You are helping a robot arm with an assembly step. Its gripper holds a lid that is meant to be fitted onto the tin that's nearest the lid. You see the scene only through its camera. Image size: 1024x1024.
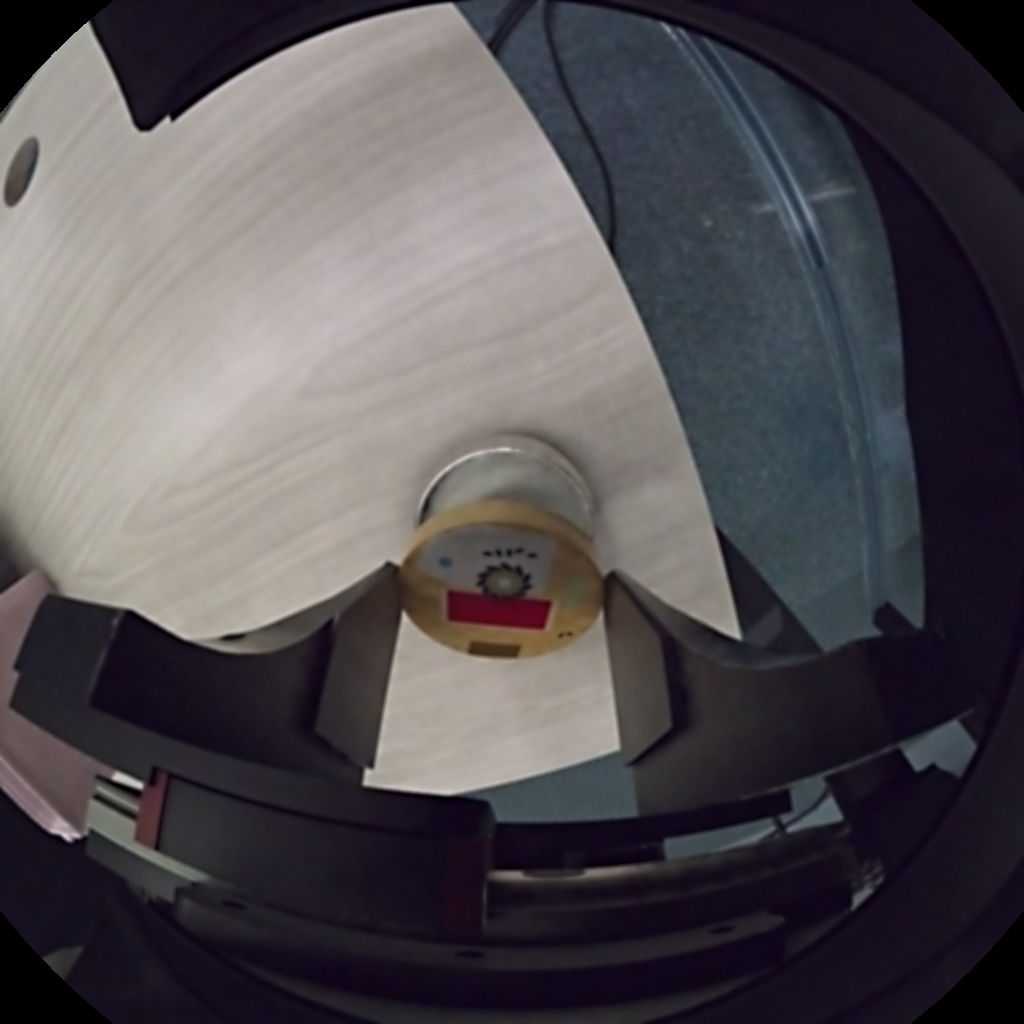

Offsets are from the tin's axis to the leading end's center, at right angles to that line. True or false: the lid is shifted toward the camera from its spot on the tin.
False

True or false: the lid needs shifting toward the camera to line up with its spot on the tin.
True

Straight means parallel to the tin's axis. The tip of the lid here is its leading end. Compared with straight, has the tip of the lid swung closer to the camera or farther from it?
closer

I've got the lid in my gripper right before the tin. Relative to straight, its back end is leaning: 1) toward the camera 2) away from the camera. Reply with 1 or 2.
2

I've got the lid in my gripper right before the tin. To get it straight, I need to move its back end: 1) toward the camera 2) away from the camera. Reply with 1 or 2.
1
